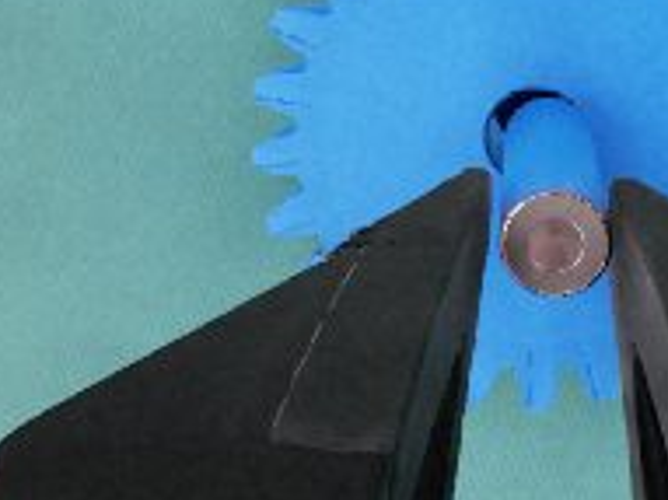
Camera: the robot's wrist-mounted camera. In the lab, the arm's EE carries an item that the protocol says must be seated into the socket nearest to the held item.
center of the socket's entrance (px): (535,137)
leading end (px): (547,139)
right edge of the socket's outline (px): (583,137)
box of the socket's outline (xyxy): [487, 90, 582, 184]
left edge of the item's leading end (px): (504,139)
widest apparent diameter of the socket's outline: 96 px
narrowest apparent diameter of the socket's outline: 94 px
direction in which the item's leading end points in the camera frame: [-0.01, -0.24, 0.97]
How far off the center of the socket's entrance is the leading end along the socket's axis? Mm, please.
Unclear when looking along the axis: about 0 to 14 mm. A look from the side would settle it.
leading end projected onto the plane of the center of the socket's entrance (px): (547,136)
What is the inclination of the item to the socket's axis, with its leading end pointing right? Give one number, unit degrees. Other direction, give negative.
0
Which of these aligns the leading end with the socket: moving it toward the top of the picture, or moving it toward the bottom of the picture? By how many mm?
down, 0.1 mm
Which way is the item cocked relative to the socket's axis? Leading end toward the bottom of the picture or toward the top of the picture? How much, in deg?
up, 6 degrees
